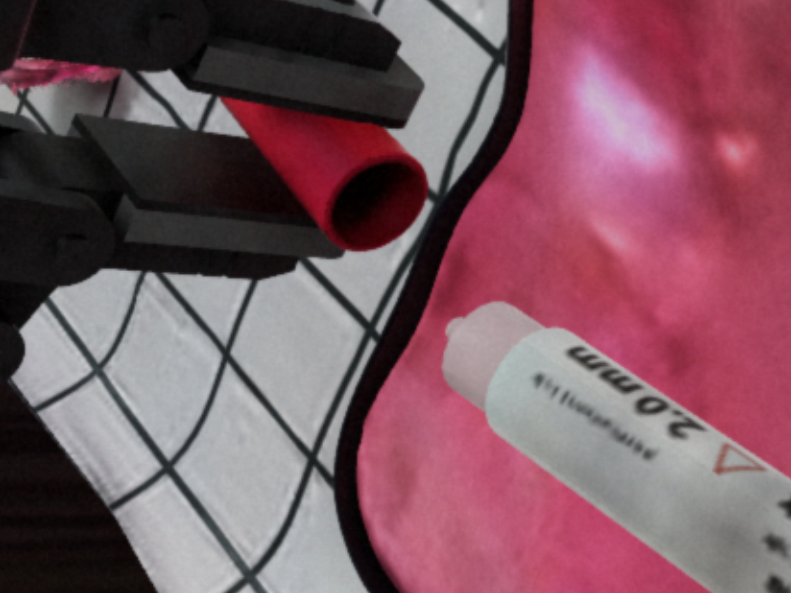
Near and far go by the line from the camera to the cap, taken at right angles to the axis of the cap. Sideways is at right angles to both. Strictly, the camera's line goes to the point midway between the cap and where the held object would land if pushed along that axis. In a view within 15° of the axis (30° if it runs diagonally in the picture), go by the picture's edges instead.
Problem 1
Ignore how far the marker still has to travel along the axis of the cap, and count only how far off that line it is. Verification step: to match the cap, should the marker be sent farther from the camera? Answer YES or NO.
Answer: YES

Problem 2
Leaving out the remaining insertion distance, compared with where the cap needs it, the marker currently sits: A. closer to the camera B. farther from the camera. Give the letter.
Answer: A

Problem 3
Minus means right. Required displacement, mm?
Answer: -3.2 mm

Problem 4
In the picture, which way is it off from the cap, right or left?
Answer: left

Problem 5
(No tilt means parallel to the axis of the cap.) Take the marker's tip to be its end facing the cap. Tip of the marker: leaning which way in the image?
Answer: Left
